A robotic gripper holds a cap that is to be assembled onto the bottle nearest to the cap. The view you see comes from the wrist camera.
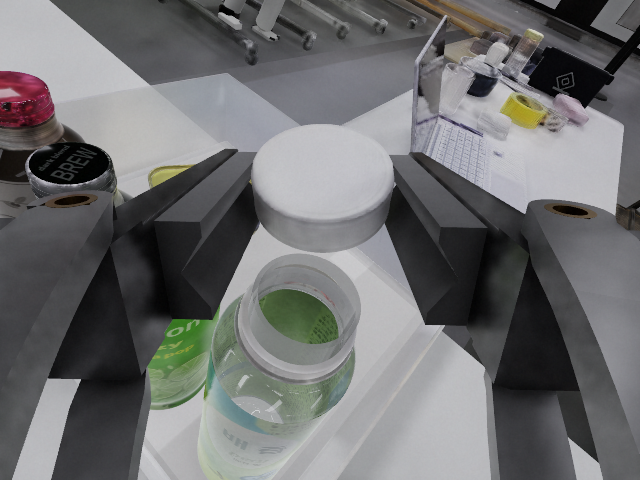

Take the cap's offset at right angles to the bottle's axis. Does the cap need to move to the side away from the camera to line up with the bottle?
No
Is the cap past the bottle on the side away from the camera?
Yes
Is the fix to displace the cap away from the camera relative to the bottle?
No
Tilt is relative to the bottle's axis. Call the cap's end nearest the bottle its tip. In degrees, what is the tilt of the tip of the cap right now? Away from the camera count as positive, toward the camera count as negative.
+10°
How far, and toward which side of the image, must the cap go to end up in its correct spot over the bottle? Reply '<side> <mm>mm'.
right 7.4mm
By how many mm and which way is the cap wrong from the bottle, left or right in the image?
7.4 mm left
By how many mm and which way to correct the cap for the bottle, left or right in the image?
7.4 mm right
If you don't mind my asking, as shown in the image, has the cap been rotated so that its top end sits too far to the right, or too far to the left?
Its top end sits 12° too far to the left.
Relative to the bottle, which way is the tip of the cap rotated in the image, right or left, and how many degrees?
Right, 12 degrees
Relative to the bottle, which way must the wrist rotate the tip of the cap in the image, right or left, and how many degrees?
Left, 12 degrees
